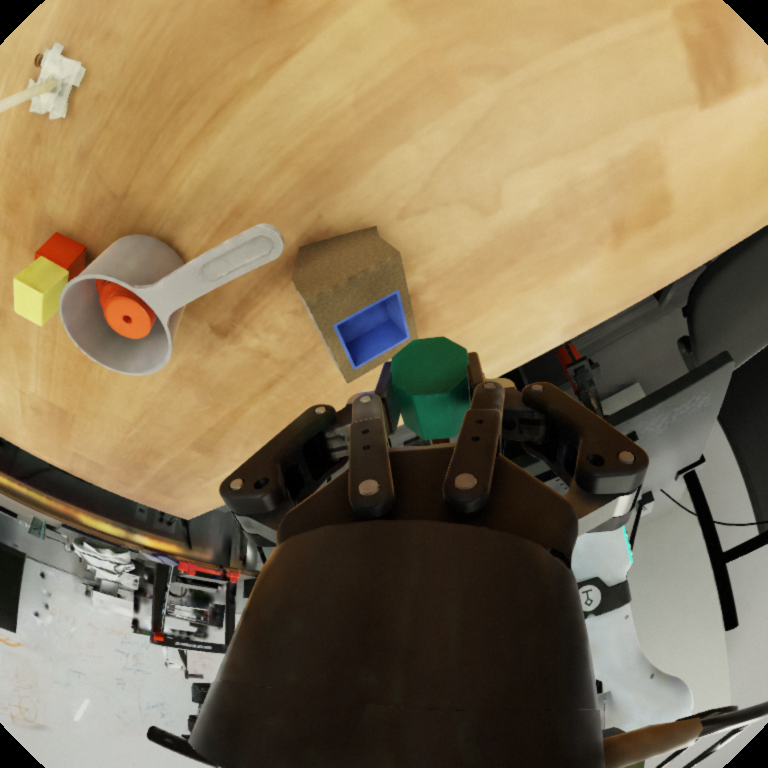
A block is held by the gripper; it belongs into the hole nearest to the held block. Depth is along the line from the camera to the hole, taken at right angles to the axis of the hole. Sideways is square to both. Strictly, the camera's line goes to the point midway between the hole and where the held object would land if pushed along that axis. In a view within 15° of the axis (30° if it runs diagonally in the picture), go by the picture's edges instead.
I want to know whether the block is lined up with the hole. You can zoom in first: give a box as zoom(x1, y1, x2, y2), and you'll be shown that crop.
zoom(290, 230, 540, 480)
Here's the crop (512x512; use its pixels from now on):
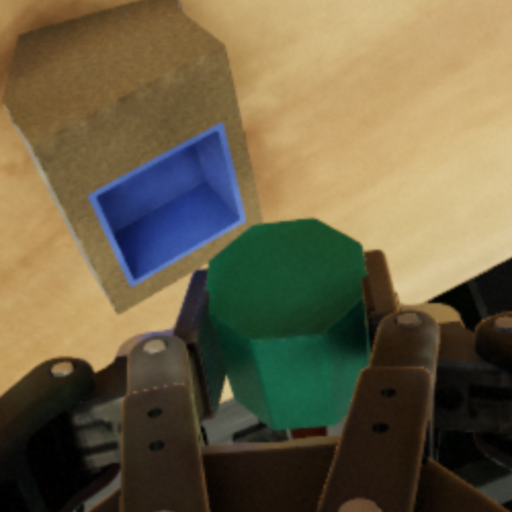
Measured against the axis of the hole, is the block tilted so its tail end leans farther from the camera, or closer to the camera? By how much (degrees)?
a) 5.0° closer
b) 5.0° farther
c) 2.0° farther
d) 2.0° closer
d
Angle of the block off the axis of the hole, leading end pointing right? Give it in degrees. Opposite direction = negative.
-14.7
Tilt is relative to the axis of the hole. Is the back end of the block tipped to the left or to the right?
right
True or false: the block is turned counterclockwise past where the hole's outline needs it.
False
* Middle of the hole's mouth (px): (173,208)
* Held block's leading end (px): (243,291)
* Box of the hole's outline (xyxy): [95, 129, 240, 281]
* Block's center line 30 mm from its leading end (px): (328,347)
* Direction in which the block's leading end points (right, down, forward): [-0.64, -0.47, 0.61]
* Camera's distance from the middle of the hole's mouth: 21.4 cm
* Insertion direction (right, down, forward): [-0.48, -0.66, 0.58]
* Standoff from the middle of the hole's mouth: 3.78 cm
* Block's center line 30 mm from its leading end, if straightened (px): (307,371)
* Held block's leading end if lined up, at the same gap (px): (240,291)
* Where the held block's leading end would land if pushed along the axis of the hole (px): (176,209)
